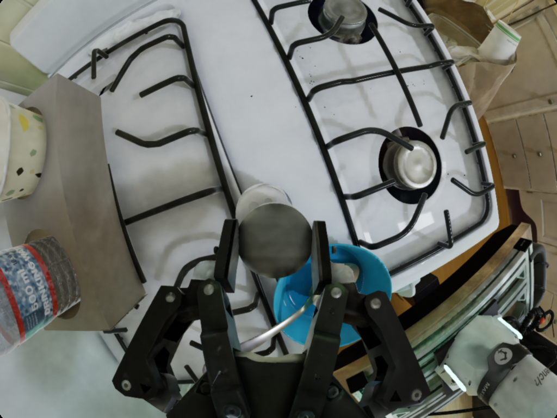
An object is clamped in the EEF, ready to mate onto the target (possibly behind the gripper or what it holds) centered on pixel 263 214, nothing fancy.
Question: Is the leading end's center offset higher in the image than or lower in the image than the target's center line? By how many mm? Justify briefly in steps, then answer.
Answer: Leading end at (274, 237), target at (263, 214)
Gap along the axis ≈ 14.3 mm
Pushed straight on, it lands at (275, 232)
Its miss has a component of 18.1 px down in the image
Scale that way ≈ 1.44 px/mm
Offset = 18.1 / 1.44 = 12.6 mm
So: 12.6 mm lower
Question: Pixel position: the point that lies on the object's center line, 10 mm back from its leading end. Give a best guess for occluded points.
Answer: (274, 241)
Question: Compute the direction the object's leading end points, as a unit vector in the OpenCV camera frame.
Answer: [-0.01, -0.09, 1.00]
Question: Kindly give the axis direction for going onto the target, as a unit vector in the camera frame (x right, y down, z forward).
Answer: [-0.01, -0.10, 0.99]
